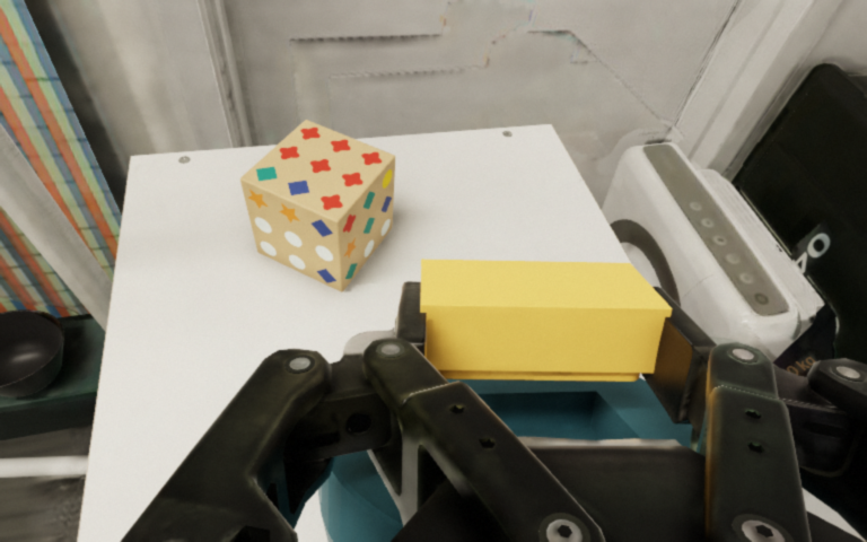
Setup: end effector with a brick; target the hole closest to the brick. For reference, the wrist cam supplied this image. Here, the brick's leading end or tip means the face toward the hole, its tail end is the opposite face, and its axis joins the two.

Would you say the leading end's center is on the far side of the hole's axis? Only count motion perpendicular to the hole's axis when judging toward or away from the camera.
no
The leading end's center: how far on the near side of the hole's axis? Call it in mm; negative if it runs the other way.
2.5
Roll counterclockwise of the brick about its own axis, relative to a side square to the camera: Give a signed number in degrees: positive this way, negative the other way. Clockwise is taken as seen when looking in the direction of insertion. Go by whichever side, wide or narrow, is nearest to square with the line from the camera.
13
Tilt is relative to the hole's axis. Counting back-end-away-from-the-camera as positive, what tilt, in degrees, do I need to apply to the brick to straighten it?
8 degrees
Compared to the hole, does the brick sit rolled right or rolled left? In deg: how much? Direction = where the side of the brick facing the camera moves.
left, 8°
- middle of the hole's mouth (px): x=521, y=418
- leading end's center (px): x=528, y=355
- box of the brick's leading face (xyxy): [428, 332, 642, 382]
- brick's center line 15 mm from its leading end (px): x=532, y=310
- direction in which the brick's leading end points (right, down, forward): [-0.02, 0.92, 0.38]
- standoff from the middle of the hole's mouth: 21.9 mm
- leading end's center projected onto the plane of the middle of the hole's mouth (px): x=520, y=422
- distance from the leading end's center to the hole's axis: 2.5 mm
